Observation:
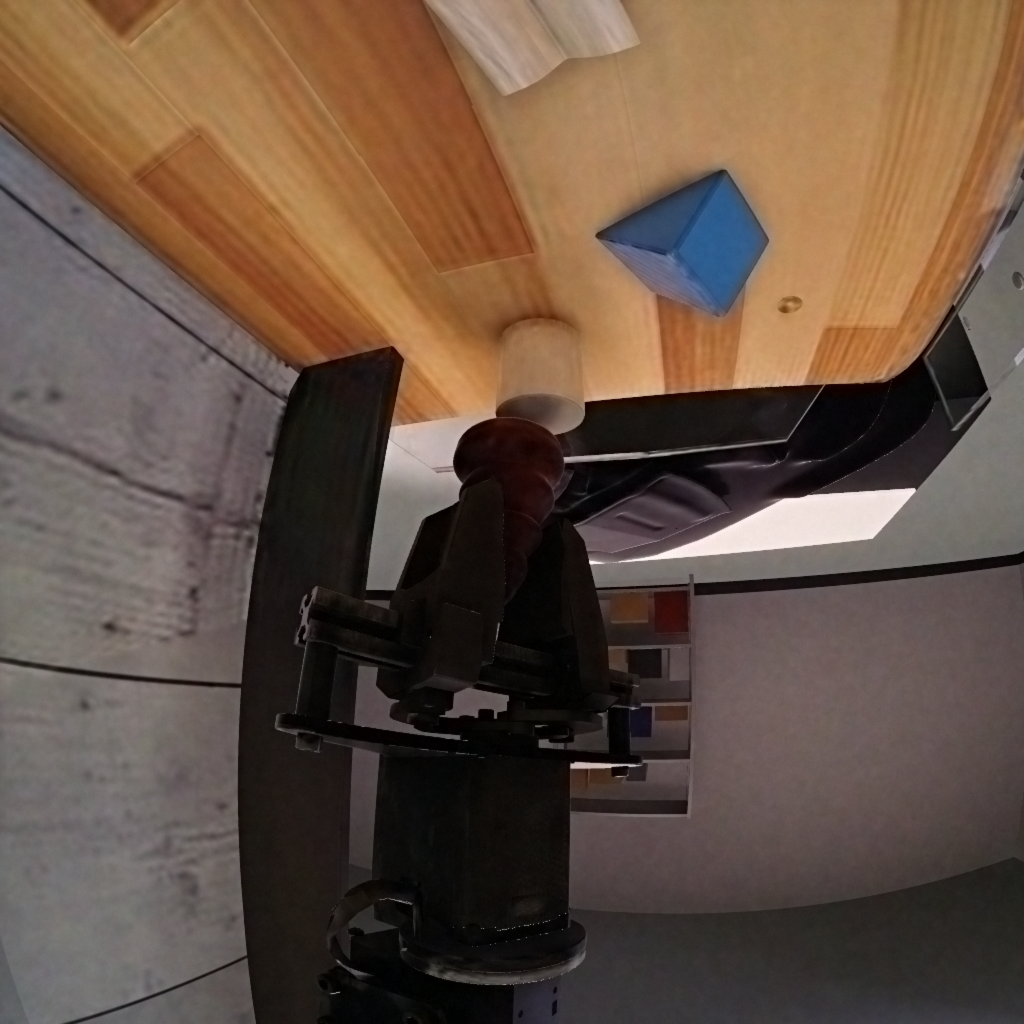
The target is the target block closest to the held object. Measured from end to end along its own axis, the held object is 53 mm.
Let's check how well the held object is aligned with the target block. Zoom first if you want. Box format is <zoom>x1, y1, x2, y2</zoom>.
<zoom>390, 350, 640, 600</zoom>
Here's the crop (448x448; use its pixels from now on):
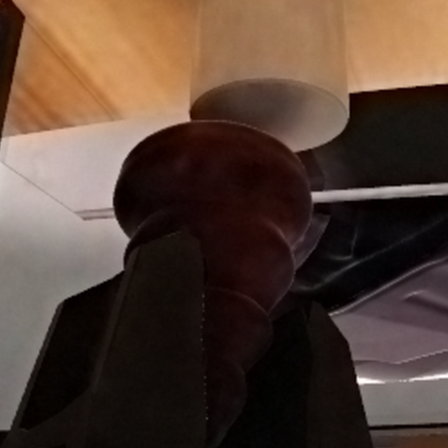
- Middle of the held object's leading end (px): (214, 171)
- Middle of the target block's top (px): (269, 121)
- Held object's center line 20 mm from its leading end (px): (209, 269)
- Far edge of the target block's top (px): (266, 155)
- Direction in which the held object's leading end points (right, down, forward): [0.04, -0.86, 0.51]
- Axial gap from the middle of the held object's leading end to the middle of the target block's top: 10.4 mm
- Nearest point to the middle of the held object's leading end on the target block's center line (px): (268, 174)
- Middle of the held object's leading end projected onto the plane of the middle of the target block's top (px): (216, 118)
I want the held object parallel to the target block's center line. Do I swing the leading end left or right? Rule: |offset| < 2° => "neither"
neither
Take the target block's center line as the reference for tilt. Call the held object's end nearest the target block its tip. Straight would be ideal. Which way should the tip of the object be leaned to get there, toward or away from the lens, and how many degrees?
Toward the lens, 14°
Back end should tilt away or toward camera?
away
